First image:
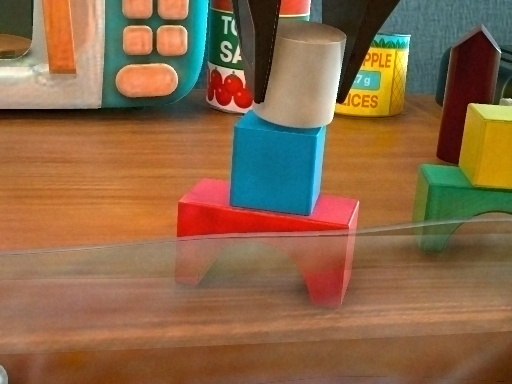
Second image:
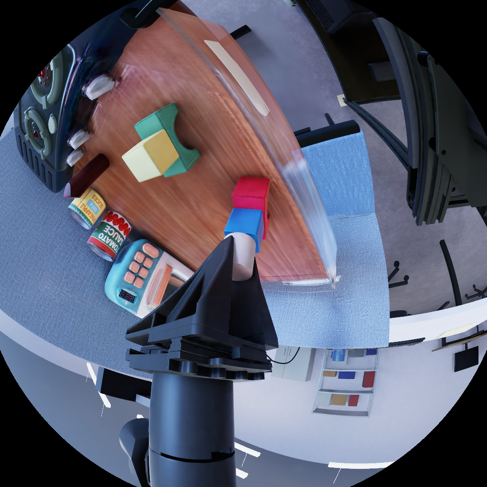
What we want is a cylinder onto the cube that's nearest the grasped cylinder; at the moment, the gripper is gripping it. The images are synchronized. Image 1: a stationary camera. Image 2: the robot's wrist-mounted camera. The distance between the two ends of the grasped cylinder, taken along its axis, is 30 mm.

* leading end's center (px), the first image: (292, 113)
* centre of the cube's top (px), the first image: (281, 121)
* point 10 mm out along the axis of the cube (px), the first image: (284, 93)
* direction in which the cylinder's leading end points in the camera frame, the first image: [-0.12, 0.90, 0.43]
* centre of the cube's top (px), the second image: (242, 242)
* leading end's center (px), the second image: (239, 243)
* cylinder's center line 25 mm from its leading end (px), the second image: (235, 267)
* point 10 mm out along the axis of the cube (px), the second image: (239, 251)
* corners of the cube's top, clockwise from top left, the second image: (223, 230), (256, 234), (259, 253), (229, 249)
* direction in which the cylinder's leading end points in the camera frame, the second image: [0.14, -0.77, 0.63]
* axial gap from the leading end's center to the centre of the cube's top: 3 mm
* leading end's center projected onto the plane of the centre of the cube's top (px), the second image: (240, 240)
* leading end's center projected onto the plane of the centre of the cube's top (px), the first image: (291, 121)
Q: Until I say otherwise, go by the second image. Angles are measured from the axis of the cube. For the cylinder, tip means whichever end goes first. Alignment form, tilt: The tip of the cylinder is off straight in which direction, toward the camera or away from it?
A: The tip is off straight by 6° away from the camera.
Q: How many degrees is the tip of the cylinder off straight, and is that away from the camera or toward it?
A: 6°, away from the camera
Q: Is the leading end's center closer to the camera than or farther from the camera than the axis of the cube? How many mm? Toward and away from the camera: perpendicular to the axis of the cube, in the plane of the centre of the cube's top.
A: closer, 3 mm
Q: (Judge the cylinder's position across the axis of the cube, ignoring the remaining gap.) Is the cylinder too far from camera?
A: No
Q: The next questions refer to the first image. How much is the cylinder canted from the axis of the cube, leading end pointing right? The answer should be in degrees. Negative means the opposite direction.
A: -3
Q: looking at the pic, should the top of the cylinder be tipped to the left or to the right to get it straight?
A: left
